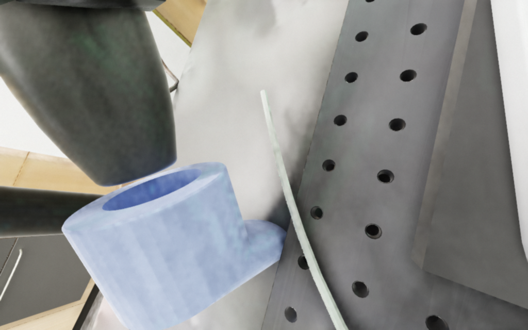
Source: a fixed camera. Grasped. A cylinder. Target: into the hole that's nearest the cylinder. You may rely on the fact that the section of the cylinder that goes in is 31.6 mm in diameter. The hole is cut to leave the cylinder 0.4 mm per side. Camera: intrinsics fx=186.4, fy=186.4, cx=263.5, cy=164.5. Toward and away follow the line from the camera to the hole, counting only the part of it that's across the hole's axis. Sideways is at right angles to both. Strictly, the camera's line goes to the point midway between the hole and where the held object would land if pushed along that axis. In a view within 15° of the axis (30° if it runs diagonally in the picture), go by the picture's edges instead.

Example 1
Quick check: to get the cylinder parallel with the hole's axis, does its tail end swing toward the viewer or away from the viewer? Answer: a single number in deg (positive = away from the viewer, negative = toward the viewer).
-1

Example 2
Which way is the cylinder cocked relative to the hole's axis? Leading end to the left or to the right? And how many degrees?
0°

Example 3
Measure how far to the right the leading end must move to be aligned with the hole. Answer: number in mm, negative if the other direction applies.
2.7

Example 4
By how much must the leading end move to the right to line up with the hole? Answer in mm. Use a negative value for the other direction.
2.7

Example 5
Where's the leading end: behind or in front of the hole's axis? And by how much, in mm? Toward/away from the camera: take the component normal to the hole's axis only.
3.1 mm behind
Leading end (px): (142, 173)
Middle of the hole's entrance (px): (157, 185)
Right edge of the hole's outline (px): (200, 169)
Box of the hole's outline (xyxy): [102, 169, 202, 210]
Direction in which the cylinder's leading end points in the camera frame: [0.24, 0.93, 0.26]
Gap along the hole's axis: 5.4 mm
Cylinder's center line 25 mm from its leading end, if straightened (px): (110, 103)
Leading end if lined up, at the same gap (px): (151, 172)
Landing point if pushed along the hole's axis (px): (148, 187)
